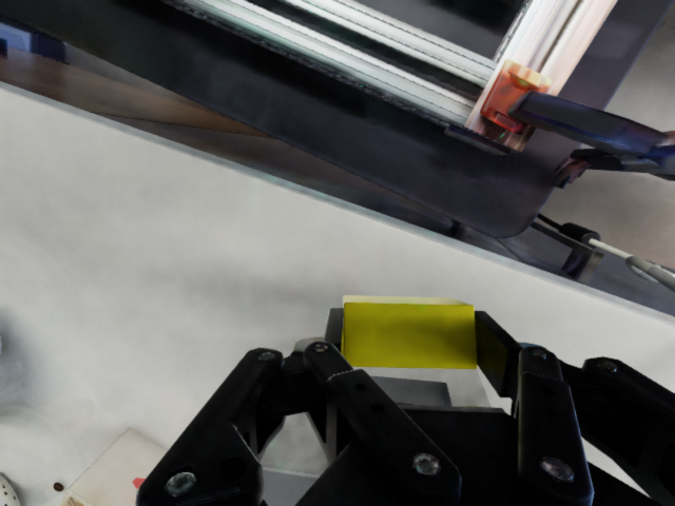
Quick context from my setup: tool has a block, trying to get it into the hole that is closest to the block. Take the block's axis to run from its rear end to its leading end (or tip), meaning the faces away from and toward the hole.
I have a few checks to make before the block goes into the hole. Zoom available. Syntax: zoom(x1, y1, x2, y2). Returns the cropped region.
zoom(290, 186, 610, 506)
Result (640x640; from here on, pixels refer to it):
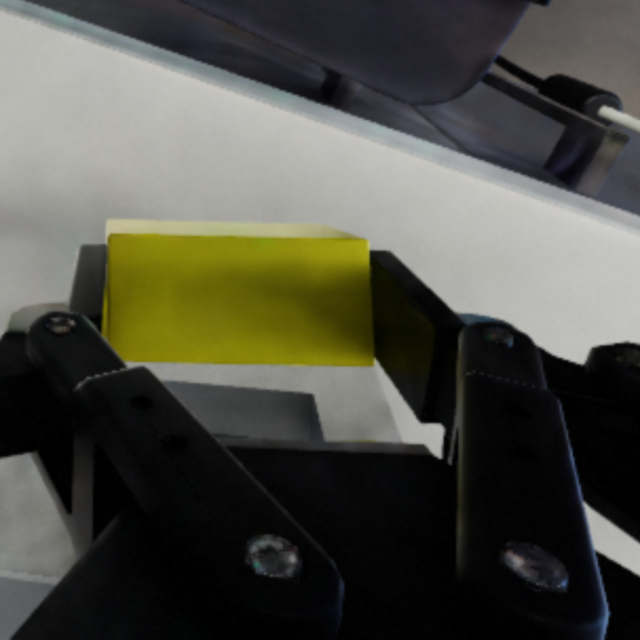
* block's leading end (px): (228,346)
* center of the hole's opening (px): (206,418)
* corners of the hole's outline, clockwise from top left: (105,374), (314,393), (332,473), (86,446)
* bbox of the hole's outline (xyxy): [86, 374, 332, 473]
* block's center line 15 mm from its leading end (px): (229,285)
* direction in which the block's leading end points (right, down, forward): [-0.02, 1.00, -0.02]
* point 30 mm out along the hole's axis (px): (208,324)
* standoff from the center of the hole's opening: 32 mm
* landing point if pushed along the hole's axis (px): (224,450)
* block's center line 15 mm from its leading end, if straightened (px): (229,292)
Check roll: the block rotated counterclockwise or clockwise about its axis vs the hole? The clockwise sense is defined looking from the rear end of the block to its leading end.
counterclockwise
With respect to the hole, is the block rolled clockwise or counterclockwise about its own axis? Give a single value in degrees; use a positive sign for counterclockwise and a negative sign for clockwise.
+9
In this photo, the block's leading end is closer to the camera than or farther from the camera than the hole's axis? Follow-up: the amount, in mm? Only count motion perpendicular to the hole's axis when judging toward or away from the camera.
11 mm closer
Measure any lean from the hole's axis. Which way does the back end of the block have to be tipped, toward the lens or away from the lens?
Toward the lens
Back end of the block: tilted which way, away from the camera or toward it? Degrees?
Away from the camera, 17°
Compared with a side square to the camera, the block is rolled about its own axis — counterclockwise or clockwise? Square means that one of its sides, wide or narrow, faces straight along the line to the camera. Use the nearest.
counterclockwise
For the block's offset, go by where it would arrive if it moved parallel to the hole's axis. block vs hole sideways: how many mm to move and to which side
5 mm, left
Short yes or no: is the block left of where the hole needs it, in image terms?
No
